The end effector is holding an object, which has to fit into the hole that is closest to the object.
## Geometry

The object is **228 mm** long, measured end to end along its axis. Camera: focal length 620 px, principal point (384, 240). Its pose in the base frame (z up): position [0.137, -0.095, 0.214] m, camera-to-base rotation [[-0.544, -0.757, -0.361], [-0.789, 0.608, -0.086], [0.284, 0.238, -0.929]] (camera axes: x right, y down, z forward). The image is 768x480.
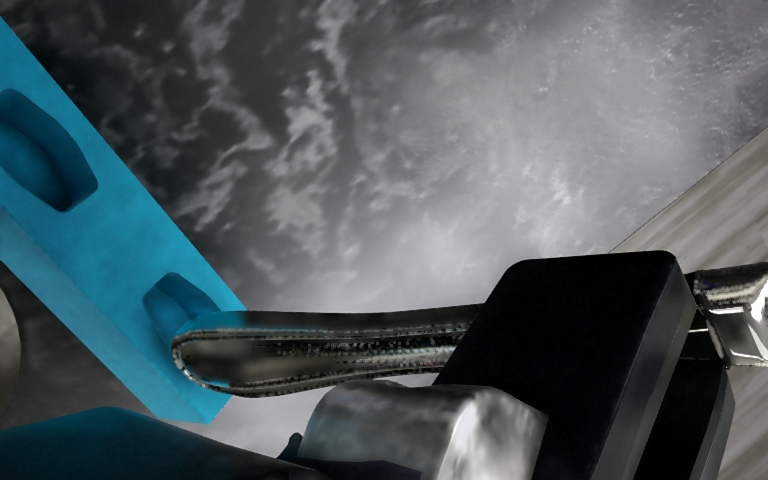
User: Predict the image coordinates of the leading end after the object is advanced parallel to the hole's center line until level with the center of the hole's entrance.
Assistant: (182, 359)

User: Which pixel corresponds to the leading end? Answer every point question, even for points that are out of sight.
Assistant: (187, 359)

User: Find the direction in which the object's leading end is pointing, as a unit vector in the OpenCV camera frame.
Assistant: [-0.74, 0.17, 0.65]

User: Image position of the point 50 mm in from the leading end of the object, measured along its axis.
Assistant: (340, 347)

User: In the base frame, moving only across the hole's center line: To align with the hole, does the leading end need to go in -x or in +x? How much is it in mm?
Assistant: +x, 3.7 mm

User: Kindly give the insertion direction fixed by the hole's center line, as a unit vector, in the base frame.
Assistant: [0.00, 0.57, -0.82]

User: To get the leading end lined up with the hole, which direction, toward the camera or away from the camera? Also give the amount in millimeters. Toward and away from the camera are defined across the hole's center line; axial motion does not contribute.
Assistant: Away, 3.0 mm

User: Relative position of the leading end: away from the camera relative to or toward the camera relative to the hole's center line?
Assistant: Toward

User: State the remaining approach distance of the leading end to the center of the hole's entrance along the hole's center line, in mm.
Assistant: 2.7 mm

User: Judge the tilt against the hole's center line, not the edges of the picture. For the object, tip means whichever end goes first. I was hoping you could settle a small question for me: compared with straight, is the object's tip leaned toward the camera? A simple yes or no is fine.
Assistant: Yes

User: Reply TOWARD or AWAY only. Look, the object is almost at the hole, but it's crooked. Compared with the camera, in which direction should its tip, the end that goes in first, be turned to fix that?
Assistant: AWAY

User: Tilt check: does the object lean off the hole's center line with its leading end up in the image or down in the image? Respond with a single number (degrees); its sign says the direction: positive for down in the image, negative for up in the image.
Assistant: +1.1

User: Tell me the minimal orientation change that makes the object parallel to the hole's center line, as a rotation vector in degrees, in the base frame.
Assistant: [-4, 2, 1]

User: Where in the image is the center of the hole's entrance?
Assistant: (193, 324)

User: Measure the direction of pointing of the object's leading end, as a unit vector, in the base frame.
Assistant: [0.04, 0.63, -0.77]
